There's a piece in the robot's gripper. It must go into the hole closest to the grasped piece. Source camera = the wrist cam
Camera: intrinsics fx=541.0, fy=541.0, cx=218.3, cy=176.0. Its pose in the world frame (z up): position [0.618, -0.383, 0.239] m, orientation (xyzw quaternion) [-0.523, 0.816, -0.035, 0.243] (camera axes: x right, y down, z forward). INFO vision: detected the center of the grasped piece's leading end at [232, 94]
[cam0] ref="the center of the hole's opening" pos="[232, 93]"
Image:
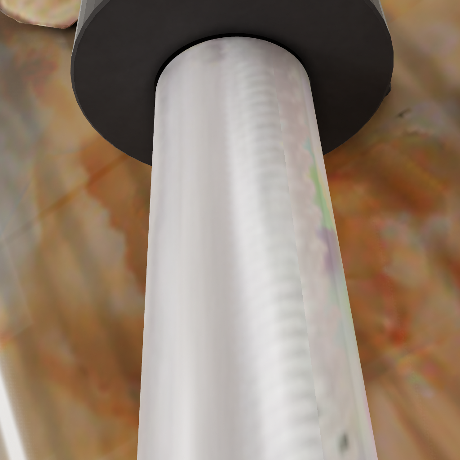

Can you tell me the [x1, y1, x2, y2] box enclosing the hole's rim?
[153, 33, 310, 141]
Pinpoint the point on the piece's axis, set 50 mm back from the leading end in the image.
[243, 264]
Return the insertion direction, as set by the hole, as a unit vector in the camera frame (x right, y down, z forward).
[-0.03, -0.83, 0.56]
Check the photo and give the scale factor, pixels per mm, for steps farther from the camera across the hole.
2.5
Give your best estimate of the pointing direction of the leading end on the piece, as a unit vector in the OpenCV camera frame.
[-0.03, -0.82, 0.57]
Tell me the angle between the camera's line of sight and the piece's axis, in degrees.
47 deg
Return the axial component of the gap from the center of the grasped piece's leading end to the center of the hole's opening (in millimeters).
2 mm
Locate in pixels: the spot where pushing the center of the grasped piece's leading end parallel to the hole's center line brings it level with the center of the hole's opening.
[232, 88]
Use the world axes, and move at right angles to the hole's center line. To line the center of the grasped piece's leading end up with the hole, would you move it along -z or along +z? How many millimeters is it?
-z, 2 mm
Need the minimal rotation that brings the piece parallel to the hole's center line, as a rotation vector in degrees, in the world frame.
[0, -1, -1]
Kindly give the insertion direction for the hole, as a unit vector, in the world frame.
[0.95, -0.24, -0.22]
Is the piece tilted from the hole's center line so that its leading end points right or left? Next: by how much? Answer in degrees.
0 deg
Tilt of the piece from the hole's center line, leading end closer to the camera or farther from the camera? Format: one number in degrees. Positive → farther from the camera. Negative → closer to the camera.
1
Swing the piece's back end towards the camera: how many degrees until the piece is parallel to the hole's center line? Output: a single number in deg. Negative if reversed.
-1
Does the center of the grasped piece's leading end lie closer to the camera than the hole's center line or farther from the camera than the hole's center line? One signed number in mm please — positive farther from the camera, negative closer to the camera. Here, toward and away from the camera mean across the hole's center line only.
-2
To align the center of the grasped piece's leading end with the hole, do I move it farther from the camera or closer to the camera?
Farther
